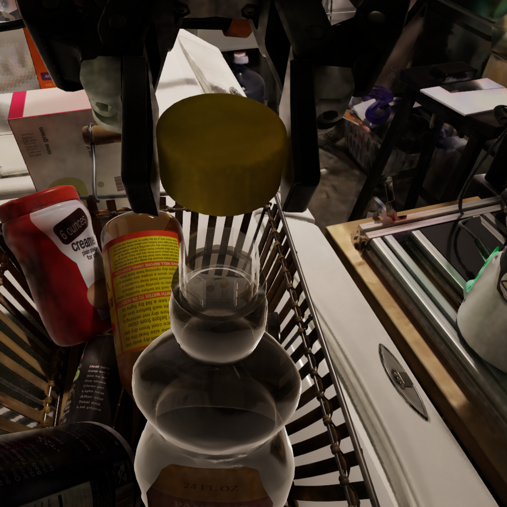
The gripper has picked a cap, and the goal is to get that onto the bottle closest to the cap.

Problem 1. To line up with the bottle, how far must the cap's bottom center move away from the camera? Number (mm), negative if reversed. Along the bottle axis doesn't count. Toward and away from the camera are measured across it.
1.6

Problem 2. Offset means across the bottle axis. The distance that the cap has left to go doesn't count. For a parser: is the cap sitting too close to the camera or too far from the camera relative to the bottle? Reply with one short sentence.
It is too close to the camera.

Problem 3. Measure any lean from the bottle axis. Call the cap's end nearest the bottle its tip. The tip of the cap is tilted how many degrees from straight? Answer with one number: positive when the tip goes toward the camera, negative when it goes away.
-5.9°

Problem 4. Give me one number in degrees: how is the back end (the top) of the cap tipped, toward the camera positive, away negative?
+5.9°
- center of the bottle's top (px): (219, 252)
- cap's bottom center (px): (221, 174)
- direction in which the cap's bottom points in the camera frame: [-0.07, 0.64, 0.76]
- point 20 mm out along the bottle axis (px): (219, 206)
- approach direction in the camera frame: [-0.06, 0.72, 0.70]
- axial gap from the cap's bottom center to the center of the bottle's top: 32.8 mm
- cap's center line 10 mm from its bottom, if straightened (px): (221, 143)
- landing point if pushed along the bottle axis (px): (220, 255)
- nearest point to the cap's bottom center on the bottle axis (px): (219, 171)
